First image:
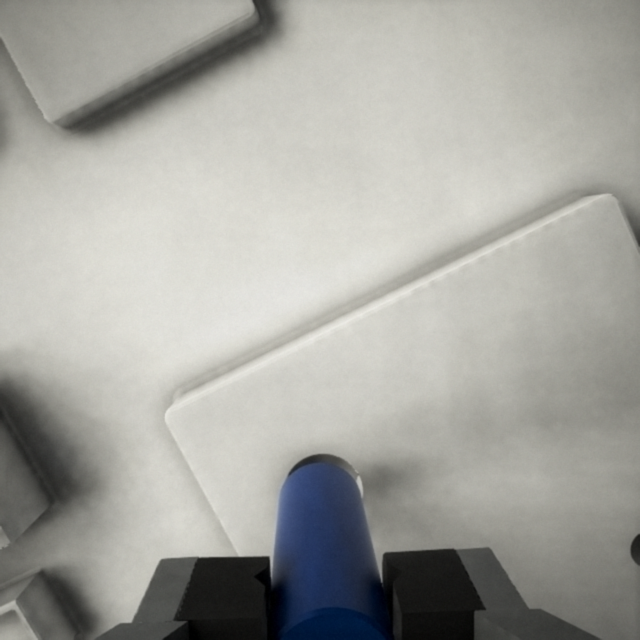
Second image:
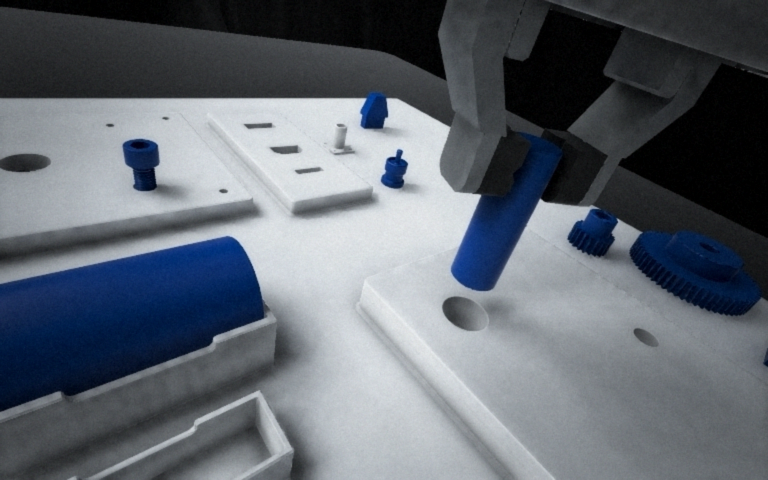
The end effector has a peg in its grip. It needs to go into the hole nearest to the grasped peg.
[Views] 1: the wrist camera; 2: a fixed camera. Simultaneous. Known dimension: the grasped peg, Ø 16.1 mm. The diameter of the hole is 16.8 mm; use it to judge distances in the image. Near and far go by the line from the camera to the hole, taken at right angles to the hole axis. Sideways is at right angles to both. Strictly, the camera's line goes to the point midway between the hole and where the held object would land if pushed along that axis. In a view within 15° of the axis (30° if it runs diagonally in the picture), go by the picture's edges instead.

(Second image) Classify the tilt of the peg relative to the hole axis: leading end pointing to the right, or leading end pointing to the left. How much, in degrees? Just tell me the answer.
1 degree left
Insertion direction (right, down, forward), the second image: [-0.21, 0.81, 0.55]
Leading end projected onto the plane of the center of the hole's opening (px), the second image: [460, 305]
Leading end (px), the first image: [320, 501]
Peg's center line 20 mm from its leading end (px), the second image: [495, 228]
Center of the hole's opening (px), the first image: [323, 491]
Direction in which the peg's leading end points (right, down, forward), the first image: [-0.03, -0.12, 0.99]
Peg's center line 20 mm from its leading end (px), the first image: [323, 552]
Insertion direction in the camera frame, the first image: [0.01, -0.14, 0.99]
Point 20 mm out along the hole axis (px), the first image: [323, 536]
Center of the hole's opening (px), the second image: [465, 312]
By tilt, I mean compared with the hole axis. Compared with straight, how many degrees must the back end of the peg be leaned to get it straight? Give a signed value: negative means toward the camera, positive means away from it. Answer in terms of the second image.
-2°
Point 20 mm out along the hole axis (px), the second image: [485, 269]
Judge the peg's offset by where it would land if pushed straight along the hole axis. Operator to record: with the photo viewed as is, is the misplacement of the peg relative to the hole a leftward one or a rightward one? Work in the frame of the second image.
Leftward
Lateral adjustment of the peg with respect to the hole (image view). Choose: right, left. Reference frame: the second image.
Right
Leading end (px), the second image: [472, 276]
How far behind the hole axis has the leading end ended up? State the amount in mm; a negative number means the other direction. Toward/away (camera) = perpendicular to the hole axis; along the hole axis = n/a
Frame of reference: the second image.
2.7
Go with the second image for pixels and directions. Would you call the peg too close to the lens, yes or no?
No
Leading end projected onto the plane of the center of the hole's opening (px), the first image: [320, 474]
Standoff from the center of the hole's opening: 13.7 mm
